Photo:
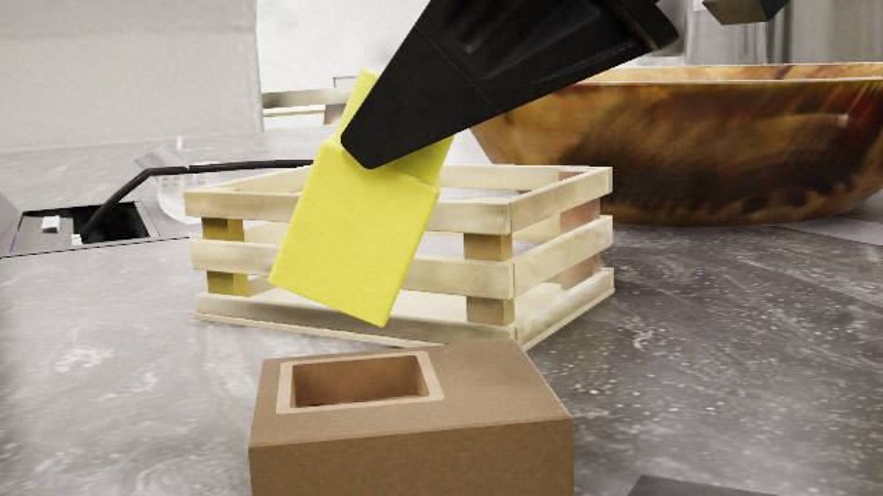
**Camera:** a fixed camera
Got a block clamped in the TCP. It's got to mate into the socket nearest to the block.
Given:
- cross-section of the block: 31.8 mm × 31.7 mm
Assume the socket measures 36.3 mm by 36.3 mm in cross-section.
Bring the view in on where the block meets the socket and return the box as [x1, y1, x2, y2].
[180, 80, 580, 480]
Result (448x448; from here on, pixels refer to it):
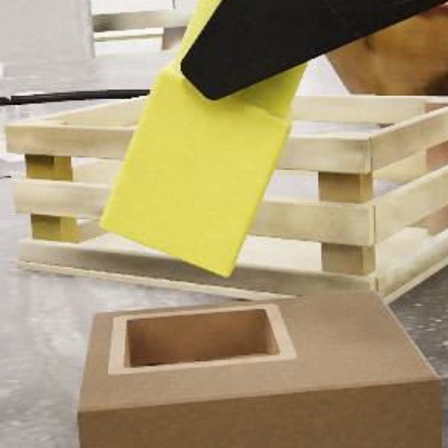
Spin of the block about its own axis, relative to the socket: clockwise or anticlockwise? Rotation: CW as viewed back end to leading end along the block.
clockwise
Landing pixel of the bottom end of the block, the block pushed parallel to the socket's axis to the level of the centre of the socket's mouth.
x=178, y=340
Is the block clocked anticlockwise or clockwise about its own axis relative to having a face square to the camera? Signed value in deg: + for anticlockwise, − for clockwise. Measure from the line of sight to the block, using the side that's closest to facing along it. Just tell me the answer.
-1
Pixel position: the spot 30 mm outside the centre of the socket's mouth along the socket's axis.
x=192, y=217
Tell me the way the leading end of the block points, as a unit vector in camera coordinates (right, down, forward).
[-0.38, 0.90, 0.19]
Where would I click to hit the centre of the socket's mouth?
x=199, y=336
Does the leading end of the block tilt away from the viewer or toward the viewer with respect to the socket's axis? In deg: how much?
away, 4°
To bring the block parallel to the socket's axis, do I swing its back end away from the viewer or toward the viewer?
away
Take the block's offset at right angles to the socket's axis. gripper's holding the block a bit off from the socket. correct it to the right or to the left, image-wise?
to the right
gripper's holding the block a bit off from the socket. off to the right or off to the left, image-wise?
to the left
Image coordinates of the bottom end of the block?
x=171, y=235
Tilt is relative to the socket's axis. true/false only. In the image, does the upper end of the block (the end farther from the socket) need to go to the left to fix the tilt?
true
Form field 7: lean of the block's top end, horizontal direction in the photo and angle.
Right, 25°
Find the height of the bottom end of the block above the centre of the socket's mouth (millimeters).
26.4 mm
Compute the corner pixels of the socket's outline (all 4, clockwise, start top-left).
x=126, y=319, x=265, y=308, x=281, y=354, x=123, y=368
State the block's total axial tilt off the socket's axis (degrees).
25°
